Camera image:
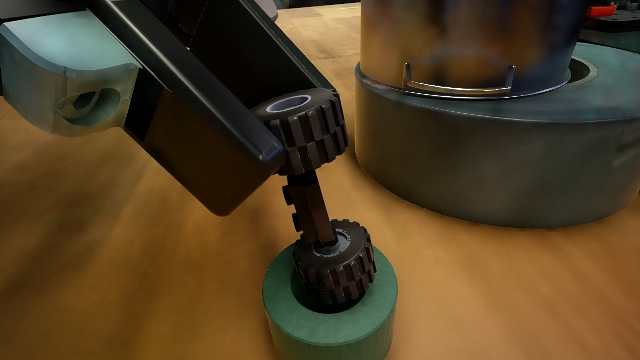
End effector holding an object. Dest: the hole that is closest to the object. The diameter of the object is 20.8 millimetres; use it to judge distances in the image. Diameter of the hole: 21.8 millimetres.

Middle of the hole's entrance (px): (329, 278)
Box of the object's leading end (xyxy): [303, 247, 377, 305]
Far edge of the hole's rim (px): (327, 250)
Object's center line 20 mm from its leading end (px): (322, 215)
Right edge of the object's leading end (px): (376, 266)
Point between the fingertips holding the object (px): (286, 154)
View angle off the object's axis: 45°
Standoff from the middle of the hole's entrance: 2.4 mm
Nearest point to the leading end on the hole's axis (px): (328, 273)
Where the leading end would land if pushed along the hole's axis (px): (339, 279)
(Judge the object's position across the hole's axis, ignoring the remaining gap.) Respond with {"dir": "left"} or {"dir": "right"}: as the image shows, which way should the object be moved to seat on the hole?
{"dir": "left"}
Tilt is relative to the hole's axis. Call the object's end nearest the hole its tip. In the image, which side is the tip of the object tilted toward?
Right
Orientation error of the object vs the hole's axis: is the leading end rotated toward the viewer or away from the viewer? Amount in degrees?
5° toward
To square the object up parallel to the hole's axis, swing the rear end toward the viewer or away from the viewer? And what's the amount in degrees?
5° toward
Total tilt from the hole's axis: 11°
